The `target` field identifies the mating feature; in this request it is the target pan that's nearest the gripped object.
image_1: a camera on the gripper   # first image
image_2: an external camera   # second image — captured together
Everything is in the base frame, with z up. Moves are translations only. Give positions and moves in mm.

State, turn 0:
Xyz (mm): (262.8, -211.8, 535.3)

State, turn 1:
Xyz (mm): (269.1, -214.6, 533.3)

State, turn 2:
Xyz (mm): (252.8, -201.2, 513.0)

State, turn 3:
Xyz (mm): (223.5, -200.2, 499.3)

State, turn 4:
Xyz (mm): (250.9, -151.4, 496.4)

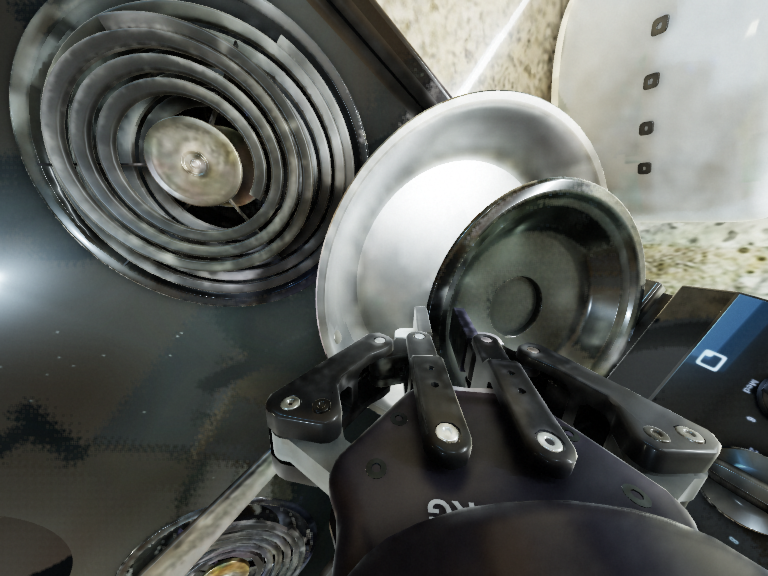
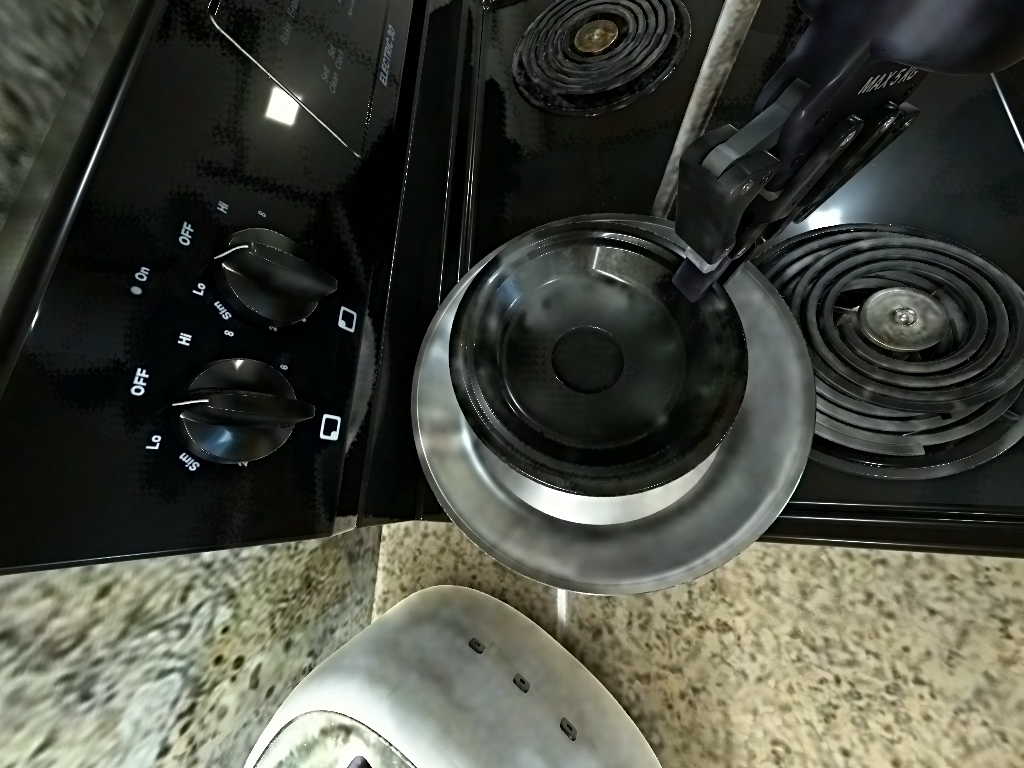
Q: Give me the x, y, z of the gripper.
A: (250.9, -151.4, 496.4)
